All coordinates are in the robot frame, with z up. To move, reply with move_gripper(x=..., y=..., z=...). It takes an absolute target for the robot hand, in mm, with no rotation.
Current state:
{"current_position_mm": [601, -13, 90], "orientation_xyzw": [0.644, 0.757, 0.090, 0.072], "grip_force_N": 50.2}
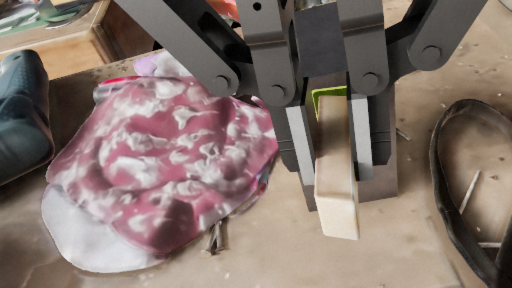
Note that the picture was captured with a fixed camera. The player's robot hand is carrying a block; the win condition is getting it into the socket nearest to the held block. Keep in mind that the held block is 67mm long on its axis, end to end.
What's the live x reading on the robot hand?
601 mm
